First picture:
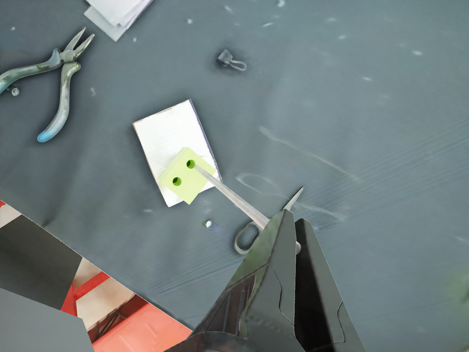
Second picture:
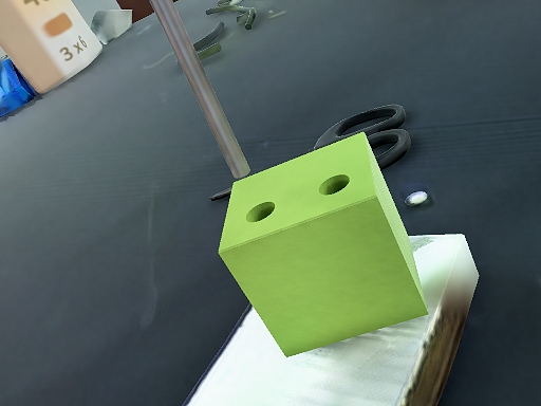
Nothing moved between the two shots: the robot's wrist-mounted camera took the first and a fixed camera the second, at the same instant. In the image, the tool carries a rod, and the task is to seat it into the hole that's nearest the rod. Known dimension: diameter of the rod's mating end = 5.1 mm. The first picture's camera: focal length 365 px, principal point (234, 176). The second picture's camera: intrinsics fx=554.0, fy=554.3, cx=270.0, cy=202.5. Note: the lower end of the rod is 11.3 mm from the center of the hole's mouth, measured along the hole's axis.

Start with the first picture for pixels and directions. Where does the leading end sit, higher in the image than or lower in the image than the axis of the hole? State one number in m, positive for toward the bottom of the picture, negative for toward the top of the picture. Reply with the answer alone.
0.0022
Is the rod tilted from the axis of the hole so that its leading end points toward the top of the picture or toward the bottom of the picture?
Up
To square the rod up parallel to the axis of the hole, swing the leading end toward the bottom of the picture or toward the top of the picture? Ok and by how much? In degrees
Down, 4 deg
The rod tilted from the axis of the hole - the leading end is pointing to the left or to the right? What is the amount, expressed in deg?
Right, 1 deg
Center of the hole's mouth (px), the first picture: (191, 164)
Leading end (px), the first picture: (196, 166)
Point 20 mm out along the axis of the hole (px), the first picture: (194, 165)
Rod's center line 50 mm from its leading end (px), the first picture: (205, 174)
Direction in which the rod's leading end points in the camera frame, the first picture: [-0.26, -0.15, 0.95]
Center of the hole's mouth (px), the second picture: (260, 211)
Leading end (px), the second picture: (242, 173)
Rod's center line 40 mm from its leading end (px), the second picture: (178, 37)
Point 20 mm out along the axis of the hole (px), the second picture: (227, 153)
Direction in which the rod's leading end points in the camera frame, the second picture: [0.36, 0.81, 0.46]
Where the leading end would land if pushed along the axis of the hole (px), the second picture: (260, 204)
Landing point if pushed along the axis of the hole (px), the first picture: (194, 166)
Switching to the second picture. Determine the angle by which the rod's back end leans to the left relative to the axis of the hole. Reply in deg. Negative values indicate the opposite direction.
-4
